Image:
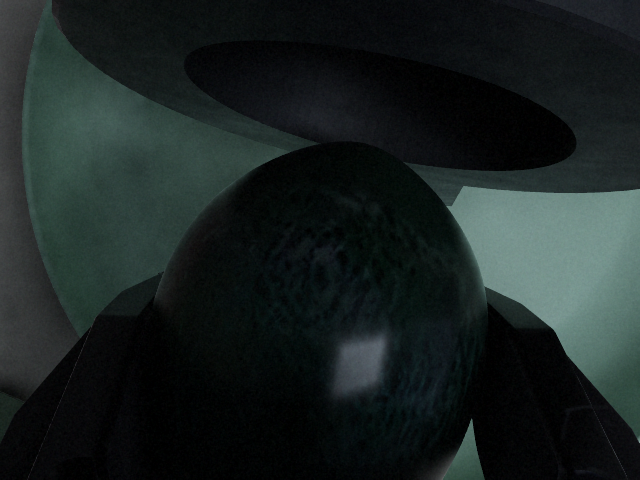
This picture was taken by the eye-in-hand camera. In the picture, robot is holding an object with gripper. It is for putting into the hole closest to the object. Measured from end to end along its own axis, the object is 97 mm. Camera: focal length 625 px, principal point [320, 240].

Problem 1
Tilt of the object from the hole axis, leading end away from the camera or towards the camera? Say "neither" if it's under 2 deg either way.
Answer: towards

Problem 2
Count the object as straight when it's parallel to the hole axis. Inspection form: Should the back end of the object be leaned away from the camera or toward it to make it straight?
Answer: The back end should be leaned 11° toward the camera.

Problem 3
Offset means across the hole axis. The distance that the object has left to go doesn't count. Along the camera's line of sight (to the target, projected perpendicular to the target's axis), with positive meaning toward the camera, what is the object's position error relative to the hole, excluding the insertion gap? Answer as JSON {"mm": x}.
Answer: {"mm": -9.2}

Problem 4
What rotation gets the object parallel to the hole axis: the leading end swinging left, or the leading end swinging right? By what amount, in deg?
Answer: left, 2 deg

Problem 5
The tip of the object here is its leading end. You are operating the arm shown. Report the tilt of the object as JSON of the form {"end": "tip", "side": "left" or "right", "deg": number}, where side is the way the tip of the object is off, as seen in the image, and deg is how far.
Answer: {"end": "tip", "side": "right", "deg": 2}
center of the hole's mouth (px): [375, 120]
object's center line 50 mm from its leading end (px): [297, 418]
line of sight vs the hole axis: 76 deg
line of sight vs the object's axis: 89 deg
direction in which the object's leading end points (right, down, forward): [0.24, -0.96, -0.15]
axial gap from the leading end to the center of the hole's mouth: 1.9 mm
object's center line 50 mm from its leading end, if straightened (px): [302, 439]
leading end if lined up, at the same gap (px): [372, 132]
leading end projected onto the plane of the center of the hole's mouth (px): [368, 132]
